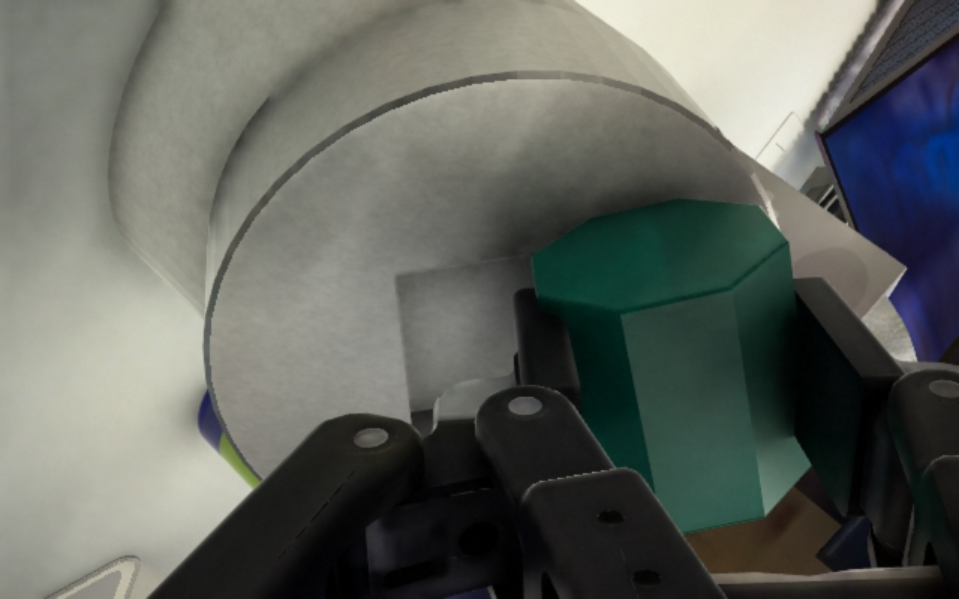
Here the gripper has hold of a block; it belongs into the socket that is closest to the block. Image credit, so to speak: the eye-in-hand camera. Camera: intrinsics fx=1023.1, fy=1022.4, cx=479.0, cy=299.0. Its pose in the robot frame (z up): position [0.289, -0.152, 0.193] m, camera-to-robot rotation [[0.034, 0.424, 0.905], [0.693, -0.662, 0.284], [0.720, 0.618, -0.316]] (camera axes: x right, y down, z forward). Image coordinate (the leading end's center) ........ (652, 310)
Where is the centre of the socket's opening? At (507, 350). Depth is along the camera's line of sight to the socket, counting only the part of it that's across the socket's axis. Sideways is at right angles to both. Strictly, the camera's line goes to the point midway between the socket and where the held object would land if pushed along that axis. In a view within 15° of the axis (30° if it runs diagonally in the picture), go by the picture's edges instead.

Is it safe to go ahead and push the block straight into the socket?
No. Tilt the block's tail end 5.2° right and 13.3° farther from the camera, pivoting on its leading end. Twist it 9.4° clockwise, as seen from its tail end. Shift the block 27.3 mm left. Then guide it straight in.

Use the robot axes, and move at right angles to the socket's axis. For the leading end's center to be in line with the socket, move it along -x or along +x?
+x

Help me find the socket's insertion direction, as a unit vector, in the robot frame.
[0.48, 0.47, -0.74]

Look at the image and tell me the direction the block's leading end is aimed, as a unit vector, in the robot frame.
[0.64, 0.52, -0.56]

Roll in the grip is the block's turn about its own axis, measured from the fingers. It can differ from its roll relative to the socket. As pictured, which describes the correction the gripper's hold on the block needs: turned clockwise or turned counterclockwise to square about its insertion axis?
It needs to be turned clockwise.

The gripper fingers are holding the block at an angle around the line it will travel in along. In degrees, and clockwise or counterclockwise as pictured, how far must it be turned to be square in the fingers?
11.0 degrees, clockwise

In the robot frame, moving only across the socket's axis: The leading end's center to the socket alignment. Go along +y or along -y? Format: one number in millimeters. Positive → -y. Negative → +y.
24.1
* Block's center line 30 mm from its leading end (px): (685, 393)
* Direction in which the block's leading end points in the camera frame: [-0.02, -0.42, 0.91]
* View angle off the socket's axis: 39.6°
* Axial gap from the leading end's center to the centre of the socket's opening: 6.4 mm
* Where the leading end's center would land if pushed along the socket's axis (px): (641, 290)
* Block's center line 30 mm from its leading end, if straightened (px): (714, 419)
